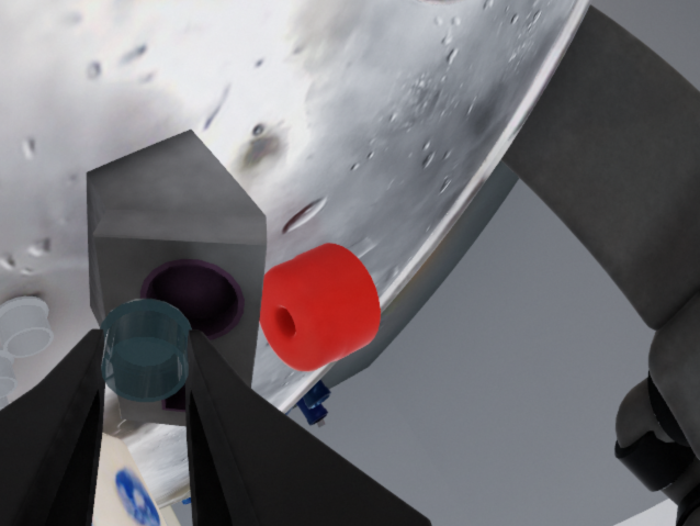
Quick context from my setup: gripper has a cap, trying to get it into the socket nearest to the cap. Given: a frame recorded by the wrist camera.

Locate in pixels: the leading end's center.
[146, 336]
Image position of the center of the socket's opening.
[191, 302]
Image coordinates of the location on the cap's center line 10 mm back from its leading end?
[145, 362]
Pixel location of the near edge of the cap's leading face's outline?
[153, 296]
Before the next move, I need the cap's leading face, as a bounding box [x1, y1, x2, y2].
[98, 296, 192, 372]
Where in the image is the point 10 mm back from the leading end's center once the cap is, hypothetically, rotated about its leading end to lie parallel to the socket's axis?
[137, 366]
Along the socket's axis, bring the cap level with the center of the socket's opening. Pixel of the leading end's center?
[155, 303]
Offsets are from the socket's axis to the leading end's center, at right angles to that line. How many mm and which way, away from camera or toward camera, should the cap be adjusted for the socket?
3 mm toward the camera.
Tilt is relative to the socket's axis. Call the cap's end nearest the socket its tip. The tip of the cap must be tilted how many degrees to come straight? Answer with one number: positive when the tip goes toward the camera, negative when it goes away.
+9°
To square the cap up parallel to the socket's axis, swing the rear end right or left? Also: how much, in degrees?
Left, 9°
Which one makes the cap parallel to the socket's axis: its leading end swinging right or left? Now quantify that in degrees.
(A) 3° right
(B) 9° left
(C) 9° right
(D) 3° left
C
